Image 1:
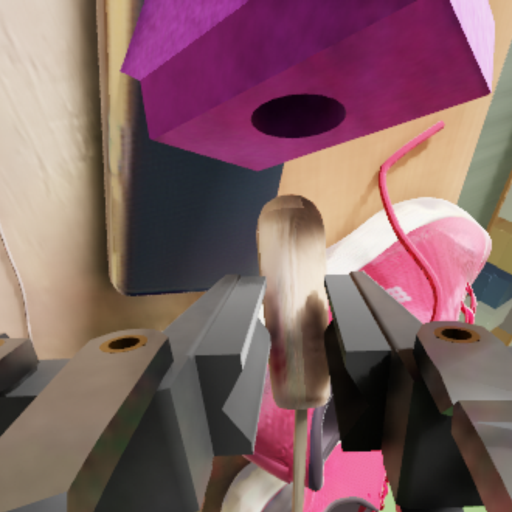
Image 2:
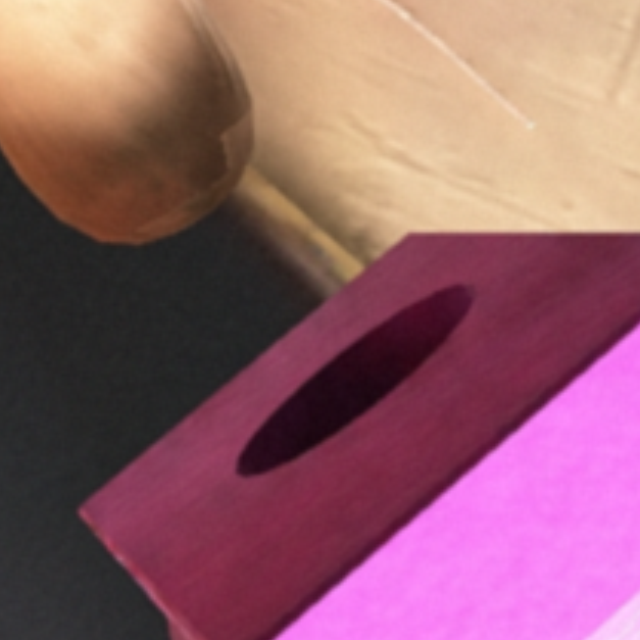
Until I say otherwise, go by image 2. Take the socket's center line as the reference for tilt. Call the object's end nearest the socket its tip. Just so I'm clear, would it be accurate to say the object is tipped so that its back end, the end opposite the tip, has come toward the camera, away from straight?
Yes

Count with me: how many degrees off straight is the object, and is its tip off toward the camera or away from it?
3 degrees, away from the camera.

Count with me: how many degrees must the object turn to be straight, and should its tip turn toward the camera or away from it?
3 degrees, toward the camera.

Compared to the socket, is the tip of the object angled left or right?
Left.

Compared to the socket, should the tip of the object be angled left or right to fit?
Right.

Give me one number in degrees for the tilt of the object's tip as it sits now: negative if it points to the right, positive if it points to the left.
+6°

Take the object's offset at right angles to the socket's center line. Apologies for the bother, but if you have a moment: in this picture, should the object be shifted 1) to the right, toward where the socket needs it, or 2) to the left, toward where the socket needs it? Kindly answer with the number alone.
1

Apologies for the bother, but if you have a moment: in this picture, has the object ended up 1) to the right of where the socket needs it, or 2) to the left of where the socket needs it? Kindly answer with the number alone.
2

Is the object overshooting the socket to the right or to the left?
left

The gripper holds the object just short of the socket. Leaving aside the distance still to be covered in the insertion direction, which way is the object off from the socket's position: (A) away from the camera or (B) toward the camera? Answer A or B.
A

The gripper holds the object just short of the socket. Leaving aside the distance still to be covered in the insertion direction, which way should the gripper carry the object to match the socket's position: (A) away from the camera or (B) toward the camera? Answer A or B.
B
